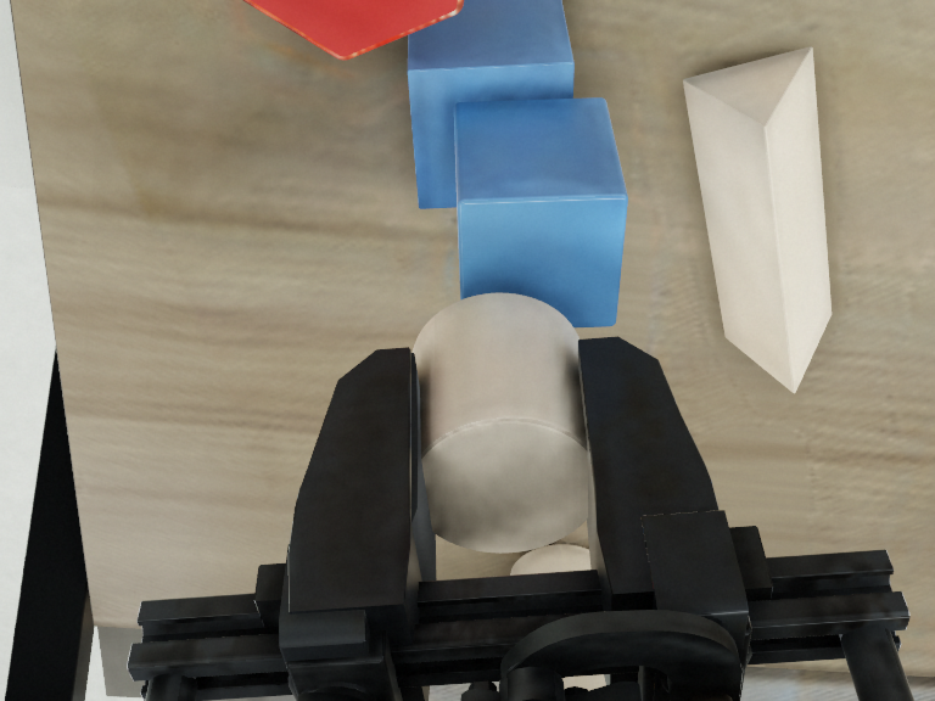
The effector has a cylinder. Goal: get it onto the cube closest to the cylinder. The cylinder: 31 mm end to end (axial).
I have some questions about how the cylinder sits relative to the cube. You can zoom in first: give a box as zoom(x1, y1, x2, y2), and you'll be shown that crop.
zoom(220, 60, 750, 590)
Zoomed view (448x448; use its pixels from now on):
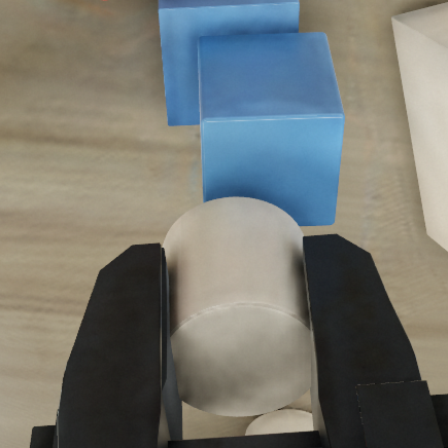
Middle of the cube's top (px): [271, 176]
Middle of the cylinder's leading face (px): [234, 253]
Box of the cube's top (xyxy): [199, 114, 347, 231]
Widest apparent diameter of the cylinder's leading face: 145 px
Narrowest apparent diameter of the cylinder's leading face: 111 px
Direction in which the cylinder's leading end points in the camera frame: [-0.02, -0.63, 0.78]
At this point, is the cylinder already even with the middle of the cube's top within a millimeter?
No
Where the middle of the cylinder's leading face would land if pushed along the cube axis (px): [232, 229]
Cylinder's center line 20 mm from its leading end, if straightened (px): [239, 328]
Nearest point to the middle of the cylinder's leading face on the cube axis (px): [274, 199]
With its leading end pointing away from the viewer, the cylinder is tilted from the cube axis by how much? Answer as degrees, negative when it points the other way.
5
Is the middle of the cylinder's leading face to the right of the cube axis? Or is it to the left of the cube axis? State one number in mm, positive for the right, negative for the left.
-9
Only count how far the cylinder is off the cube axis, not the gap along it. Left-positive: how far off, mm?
9 mm
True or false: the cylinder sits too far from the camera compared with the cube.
True
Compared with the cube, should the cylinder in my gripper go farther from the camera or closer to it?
It should go closer to the camera.
